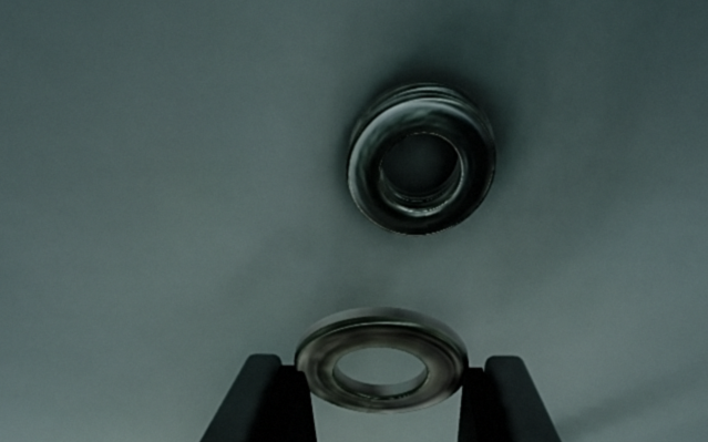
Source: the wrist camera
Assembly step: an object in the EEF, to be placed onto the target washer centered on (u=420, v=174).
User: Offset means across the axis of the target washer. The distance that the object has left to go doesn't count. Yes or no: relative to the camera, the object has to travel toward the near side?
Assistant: Yes
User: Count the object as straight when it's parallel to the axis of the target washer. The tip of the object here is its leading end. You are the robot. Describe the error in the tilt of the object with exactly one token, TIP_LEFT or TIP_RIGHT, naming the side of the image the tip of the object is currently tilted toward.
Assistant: TIP_RIGHT
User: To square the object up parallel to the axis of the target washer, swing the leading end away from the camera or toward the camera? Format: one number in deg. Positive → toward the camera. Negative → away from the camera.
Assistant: -7.2
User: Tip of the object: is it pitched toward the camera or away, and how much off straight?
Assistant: Toward, 7.2°
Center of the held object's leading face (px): (380, 360)
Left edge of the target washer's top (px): (345, 181)
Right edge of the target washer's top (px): (497, 168)
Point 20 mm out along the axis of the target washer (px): (431, 267)
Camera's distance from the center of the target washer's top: 6.4 cm
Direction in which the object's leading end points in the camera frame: [0.06, -0.79, 0.61]
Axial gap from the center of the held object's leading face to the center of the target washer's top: 22.3 mm
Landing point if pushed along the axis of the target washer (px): (381, 248)
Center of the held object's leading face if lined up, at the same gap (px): (433, 282)
